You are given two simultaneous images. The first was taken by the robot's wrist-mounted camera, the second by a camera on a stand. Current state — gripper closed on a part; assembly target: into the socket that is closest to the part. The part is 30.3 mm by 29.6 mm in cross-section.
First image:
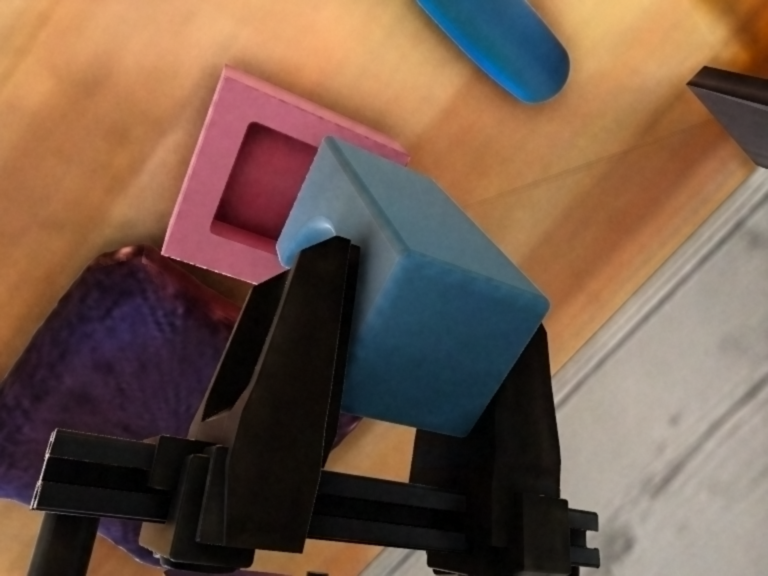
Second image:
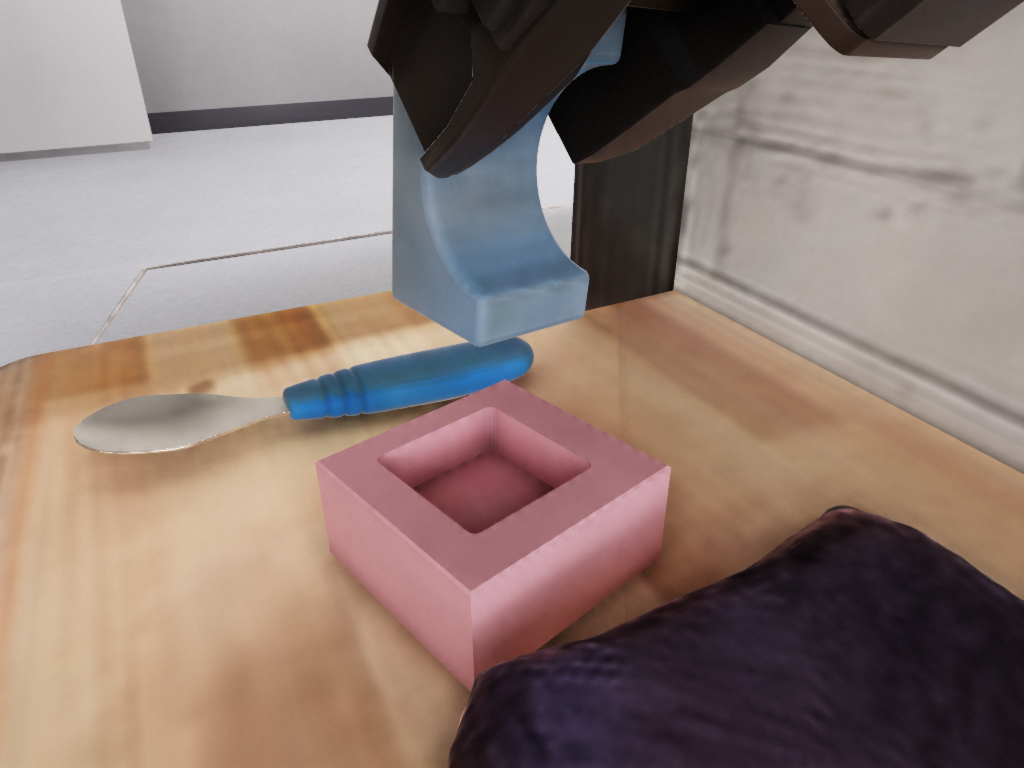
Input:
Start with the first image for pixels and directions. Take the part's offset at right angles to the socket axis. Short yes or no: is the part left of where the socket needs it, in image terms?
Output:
No

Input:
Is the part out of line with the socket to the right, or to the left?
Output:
right

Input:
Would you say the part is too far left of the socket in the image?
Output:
No

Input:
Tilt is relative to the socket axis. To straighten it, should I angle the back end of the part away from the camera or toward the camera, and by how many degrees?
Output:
Toward the camera, 5 degrees

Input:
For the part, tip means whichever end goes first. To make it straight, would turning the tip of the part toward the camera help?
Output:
No

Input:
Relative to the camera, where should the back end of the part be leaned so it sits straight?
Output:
Toward the camera

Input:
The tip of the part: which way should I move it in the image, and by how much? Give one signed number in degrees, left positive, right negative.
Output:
-2°

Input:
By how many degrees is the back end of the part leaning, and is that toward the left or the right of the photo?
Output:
2°, toward the right.
